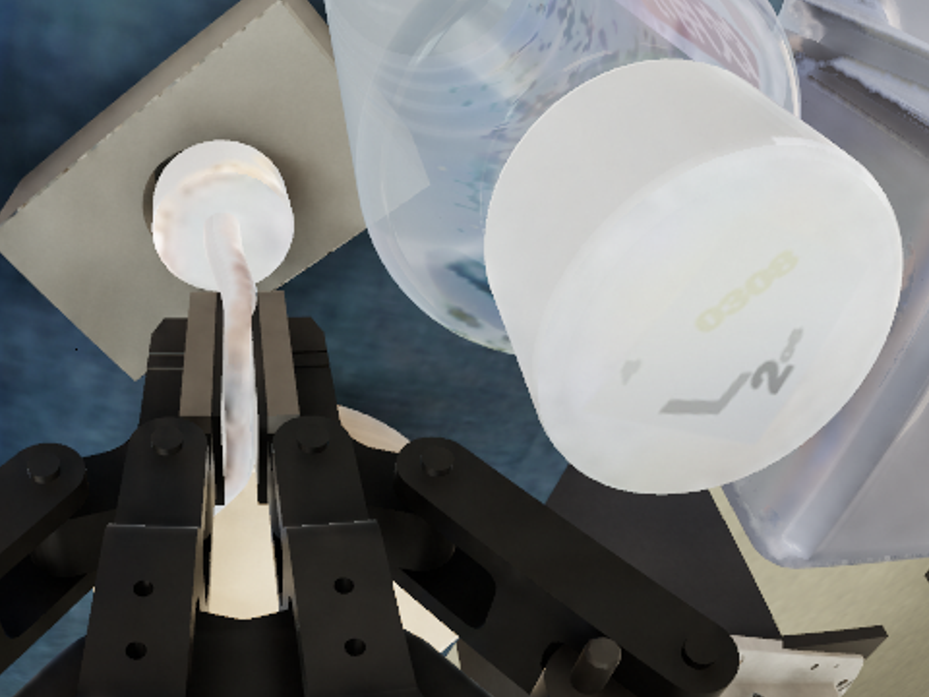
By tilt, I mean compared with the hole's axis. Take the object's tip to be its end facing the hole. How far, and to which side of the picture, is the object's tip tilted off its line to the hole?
6° to the left

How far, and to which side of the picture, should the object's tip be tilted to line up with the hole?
6° to the right

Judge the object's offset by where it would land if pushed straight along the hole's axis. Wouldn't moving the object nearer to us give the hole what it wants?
No

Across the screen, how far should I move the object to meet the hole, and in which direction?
2.1 mm to the left

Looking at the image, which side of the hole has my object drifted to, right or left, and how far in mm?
Right, 2.1 mm
